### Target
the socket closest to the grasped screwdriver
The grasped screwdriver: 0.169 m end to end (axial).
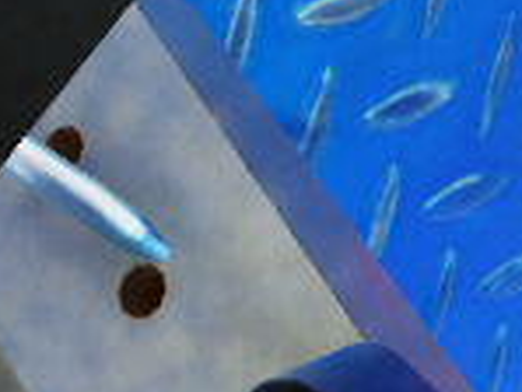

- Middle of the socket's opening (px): (142, 291)
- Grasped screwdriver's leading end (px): (164, 253)
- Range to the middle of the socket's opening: 23.2 cm
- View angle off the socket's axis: 33°
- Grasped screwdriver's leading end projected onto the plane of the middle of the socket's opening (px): (183, 264)
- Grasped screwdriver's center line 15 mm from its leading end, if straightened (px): (103, 218)
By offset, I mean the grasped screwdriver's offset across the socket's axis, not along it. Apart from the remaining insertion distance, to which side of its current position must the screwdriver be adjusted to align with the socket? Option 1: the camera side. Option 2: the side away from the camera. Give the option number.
2
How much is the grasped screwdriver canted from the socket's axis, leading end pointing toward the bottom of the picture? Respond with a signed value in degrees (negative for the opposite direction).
3
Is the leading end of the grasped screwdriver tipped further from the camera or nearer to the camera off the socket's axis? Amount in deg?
16° nearer
